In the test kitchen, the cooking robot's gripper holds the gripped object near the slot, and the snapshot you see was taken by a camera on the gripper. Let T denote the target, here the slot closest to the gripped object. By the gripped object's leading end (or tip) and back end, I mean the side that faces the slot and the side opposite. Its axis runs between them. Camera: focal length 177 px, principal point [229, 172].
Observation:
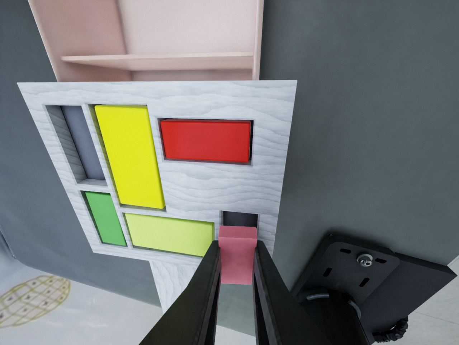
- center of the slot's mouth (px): [238, 243]
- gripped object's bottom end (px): [236, 251]
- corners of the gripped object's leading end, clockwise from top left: [219, 224], [256, 226], [251, 272], [221, 271]
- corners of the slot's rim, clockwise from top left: [219, 210], [259, 214], [254, 271], [221, 266]
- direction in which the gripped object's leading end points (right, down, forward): [0.05, -0.53, 0.85]
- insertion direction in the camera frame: [0.16, -0.42, 0.90]
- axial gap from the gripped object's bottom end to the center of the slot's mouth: 6.0 mm
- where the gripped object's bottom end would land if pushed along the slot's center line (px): [238, 243]
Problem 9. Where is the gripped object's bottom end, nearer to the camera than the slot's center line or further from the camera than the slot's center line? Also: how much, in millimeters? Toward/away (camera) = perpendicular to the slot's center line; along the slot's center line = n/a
nearer, 0.1 mm
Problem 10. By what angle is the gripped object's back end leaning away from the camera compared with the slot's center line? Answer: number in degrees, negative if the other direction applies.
6
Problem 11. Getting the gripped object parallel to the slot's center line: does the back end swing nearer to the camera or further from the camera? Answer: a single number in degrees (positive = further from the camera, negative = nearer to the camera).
-6
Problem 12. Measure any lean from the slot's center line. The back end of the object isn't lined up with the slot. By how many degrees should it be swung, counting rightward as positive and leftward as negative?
-7°
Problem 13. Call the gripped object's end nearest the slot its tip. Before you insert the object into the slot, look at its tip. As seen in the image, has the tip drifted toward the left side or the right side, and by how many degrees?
The left side, 7 degrees
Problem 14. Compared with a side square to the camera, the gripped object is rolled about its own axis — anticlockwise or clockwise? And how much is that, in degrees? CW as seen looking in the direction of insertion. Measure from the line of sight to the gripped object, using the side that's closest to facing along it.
clockwise, 1°
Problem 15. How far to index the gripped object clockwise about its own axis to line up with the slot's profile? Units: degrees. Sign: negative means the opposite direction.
-1
